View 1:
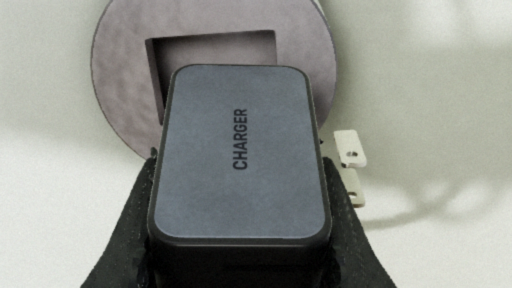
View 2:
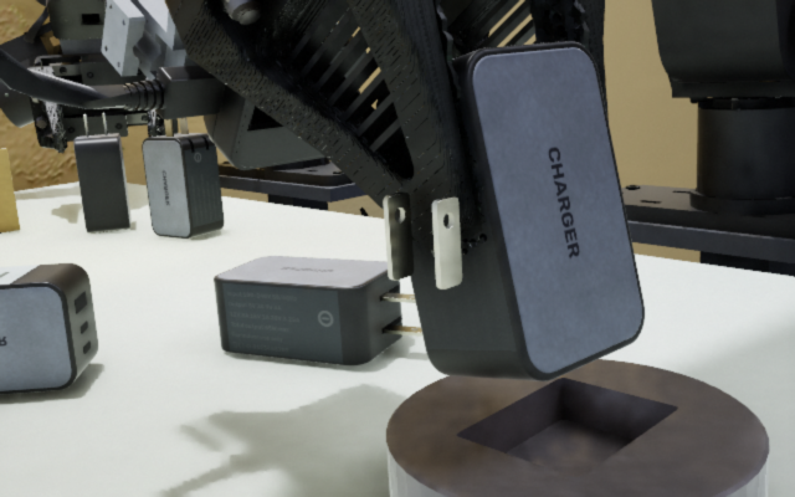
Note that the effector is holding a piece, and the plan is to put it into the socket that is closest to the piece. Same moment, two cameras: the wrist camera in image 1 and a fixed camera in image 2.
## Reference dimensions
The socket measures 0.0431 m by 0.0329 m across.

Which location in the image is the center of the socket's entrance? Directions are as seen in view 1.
[214, 80]

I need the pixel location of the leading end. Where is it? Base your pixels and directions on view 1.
[240, 102]

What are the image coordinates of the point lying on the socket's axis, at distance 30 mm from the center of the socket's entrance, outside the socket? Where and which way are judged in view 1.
[209, 120]

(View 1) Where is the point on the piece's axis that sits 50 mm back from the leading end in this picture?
[239, 227]

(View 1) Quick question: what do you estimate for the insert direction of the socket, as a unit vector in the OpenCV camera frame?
[-0.01, -0.50, 0.87]

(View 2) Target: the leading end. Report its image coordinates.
[542, 360]

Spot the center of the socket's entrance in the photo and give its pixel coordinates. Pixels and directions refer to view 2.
[569, 421]

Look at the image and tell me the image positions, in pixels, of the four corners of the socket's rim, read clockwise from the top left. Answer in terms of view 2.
[453, 435], [561, 376], [680, 407], [578, 478]

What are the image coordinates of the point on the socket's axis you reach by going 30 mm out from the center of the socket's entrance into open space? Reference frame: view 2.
[566, 295]

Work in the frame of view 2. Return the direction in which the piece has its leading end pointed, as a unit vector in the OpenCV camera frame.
[0.21, 0.98, 0.06]

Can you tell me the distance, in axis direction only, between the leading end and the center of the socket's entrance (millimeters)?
17.3 mm

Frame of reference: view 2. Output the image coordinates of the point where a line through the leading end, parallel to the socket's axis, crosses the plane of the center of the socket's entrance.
[544, 433]

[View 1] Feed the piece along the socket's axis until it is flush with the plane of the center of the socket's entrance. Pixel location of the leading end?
[240, 80]

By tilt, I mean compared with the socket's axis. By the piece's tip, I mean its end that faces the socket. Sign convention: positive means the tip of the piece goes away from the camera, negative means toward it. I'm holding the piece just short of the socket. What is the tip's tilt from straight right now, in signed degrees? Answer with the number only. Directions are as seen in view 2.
-7.4

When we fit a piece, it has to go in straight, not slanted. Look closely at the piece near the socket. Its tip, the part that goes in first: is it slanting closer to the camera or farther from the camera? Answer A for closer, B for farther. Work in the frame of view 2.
A

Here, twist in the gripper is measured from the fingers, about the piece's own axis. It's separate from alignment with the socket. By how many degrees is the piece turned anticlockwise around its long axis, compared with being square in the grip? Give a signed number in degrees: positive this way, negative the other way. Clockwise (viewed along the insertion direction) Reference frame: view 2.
-1.1

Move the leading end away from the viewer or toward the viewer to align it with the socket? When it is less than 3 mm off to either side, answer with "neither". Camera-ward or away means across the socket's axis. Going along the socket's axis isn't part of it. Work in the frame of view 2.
Away

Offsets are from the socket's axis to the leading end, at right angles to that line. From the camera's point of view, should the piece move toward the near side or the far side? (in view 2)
Toward the far side.

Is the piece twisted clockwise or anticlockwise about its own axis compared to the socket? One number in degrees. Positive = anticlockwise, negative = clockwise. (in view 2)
-5.9

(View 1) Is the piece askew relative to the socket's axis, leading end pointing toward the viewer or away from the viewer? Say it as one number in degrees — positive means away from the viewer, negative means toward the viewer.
-12.3

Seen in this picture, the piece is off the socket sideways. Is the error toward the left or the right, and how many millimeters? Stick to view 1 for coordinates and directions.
Toward the right, 8.8 mm

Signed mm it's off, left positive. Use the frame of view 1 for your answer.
-8.8 mm
